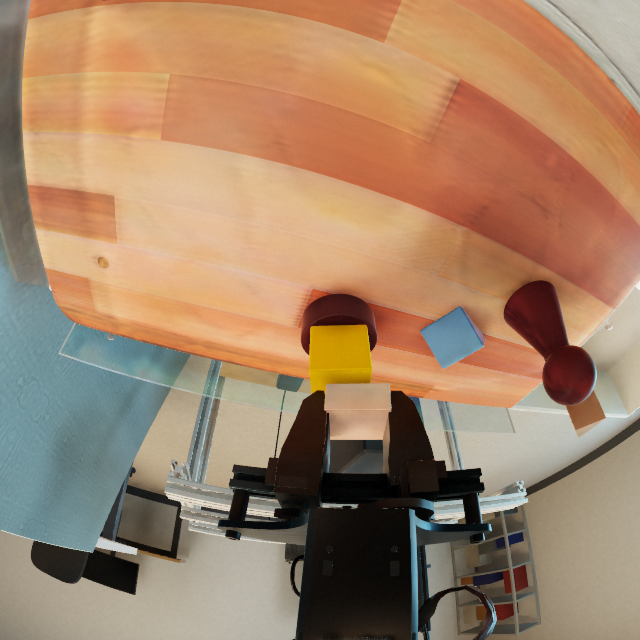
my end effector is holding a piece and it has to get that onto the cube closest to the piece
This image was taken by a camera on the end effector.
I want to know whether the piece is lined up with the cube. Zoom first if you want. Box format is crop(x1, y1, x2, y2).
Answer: crop(300, 320, 450, 470)
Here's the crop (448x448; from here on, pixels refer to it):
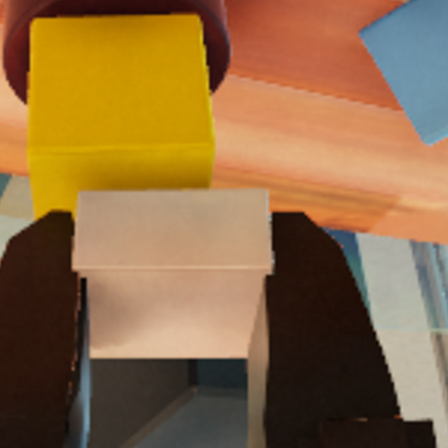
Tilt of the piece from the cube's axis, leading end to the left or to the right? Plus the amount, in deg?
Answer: Right, 3.5°
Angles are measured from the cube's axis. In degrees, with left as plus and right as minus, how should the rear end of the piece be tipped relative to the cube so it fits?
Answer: -3.5°
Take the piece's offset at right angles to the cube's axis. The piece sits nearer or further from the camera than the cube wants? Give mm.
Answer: Further, 5.0 mm.
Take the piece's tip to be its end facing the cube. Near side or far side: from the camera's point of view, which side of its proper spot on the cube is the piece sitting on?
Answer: Far side
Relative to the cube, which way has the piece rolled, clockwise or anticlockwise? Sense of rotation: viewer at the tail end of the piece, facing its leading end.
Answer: Anticlockwise
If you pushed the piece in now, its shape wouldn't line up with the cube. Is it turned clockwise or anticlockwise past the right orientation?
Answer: It's turned anticlockwise past it.
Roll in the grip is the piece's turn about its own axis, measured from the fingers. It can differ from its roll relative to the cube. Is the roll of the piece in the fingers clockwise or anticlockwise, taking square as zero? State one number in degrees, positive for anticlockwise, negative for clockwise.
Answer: 2.5
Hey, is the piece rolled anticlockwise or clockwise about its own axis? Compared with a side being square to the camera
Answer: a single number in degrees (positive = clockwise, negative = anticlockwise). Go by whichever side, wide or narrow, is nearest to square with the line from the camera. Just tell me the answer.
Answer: -0.1
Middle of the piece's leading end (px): [172, 240]
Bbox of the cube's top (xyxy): [24, 146, 218, 249]
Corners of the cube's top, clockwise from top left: [24, 152], [218, 146], [204, 245], [37, 249]
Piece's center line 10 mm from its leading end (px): [172, 294]
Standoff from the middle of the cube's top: 4.6 mm
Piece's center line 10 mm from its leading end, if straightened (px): [176, 295]
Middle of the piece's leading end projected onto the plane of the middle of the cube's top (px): [171, 216]
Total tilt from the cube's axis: 4.6°
